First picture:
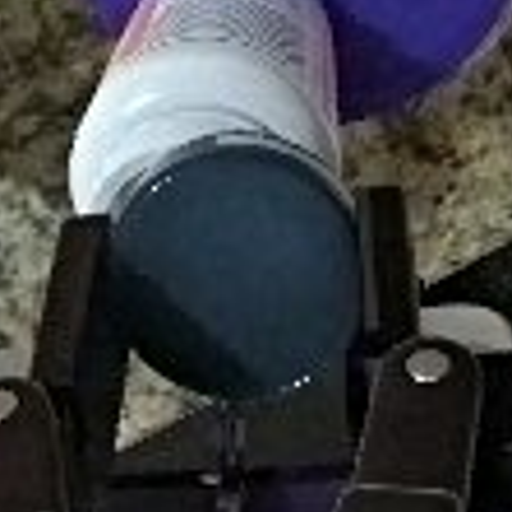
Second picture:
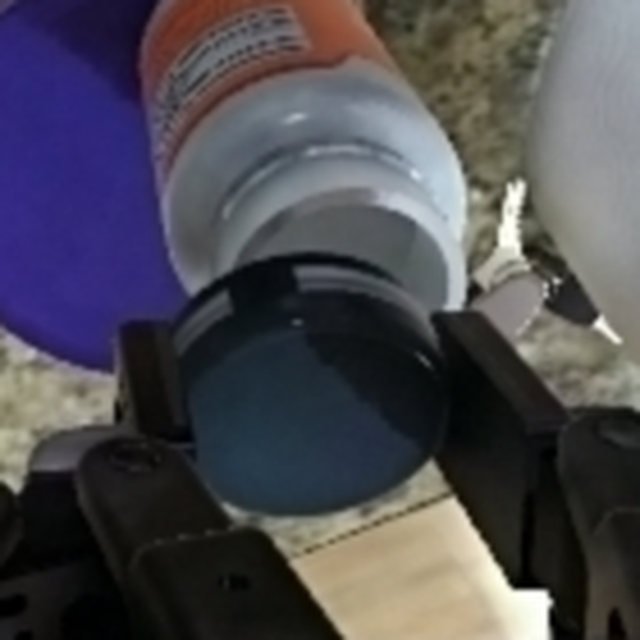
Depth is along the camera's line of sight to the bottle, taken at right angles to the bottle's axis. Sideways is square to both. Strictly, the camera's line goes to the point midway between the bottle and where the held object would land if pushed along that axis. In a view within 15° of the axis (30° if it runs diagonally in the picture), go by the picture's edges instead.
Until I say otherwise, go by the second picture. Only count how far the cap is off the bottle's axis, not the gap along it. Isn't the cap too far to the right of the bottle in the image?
No

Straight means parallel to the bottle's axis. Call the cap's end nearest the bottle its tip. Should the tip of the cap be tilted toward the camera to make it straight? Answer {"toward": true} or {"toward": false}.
{"toward": false}

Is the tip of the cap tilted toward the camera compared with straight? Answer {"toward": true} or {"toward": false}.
{"toward": true}

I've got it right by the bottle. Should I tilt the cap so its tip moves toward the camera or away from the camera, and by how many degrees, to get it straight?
Tip away from the camera, 8°
